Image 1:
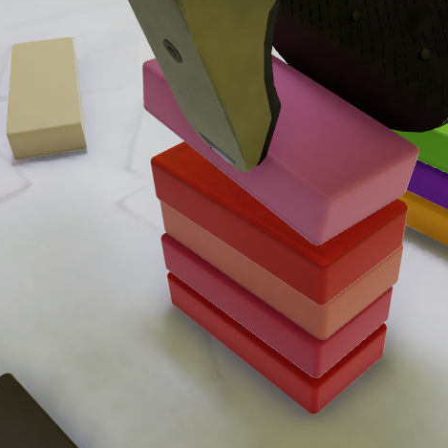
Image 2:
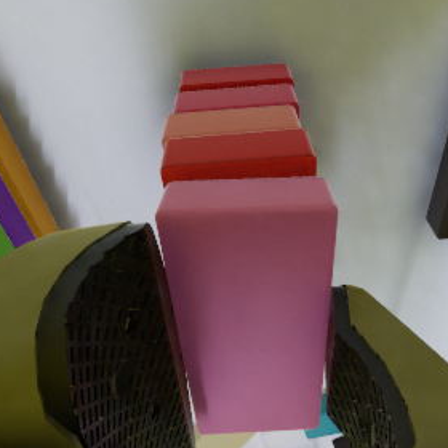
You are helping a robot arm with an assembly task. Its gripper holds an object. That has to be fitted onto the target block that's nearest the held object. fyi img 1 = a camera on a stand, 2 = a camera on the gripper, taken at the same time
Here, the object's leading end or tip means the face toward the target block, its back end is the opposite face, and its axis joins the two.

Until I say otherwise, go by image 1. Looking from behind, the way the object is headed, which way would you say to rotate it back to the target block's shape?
Counterclockwise.
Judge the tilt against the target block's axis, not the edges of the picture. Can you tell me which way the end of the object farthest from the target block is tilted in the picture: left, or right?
Right
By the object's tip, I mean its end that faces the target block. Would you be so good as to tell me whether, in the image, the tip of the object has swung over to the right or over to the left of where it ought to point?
It has swung 7.7° over to the left.
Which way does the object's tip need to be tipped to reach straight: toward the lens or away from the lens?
Toward the lens, by 4.3°.
